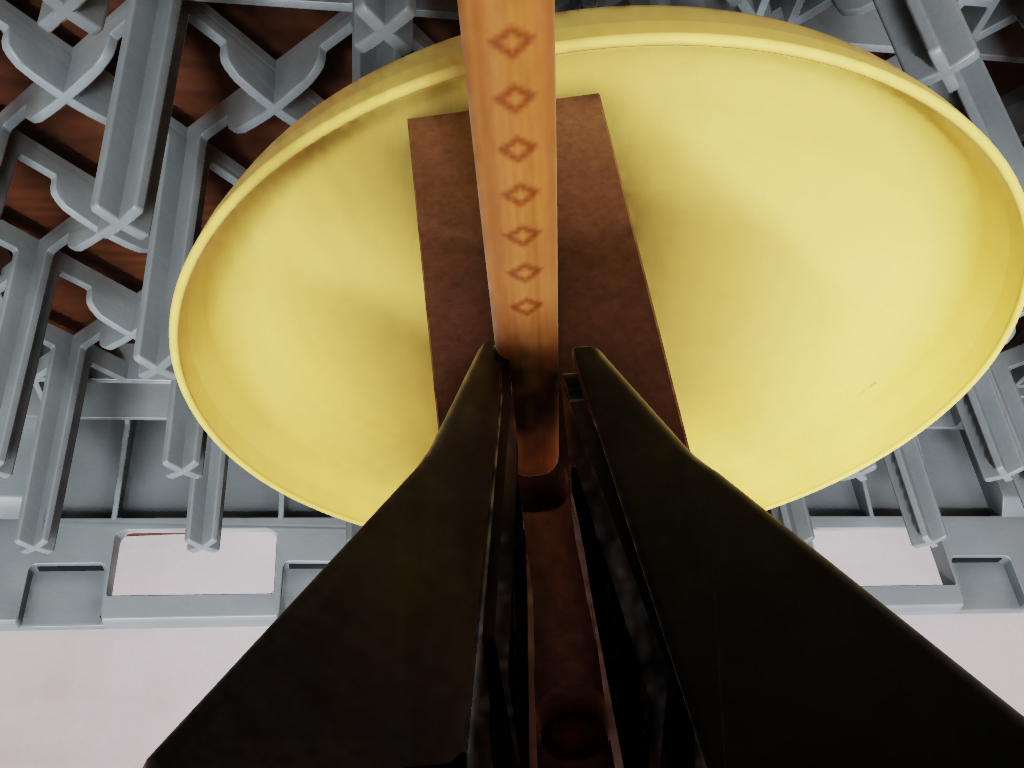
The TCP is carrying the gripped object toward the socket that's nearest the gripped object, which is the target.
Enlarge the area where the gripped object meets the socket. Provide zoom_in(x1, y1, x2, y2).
zoom_in(410, 350, 620, 560)
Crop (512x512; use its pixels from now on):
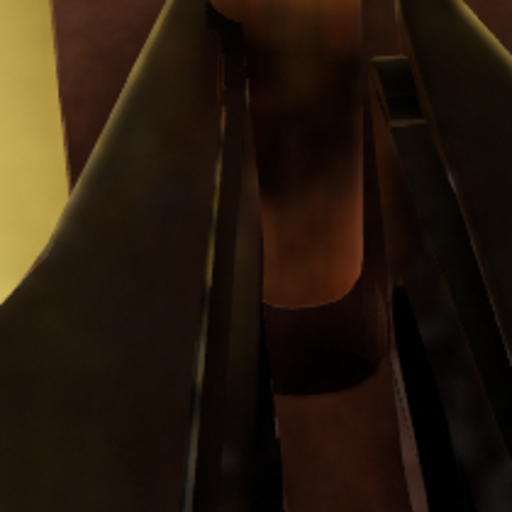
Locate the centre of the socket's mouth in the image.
[308, 324]
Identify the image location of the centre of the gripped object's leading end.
[300, 261]
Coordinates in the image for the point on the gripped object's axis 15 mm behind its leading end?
[292, 124]
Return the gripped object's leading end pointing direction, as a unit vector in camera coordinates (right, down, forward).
[0.05, 0.54, 0.84]
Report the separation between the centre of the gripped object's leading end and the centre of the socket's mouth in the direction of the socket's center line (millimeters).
3.1 mm
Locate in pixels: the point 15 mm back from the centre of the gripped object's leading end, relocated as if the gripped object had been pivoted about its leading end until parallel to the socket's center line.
[288, 125]
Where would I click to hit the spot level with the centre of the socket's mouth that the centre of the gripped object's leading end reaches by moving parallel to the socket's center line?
[303, 287]
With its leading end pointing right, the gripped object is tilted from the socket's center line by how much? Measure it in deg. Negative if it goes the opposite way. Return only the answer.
-1
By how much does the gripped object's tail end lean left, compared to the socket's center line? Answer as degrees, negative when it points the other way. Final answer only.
-1
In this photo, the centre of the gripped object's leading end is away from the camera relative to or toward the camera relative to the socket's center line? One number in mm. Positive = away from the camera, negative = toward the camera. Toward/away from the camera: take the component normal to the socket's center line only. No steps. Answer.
2.5
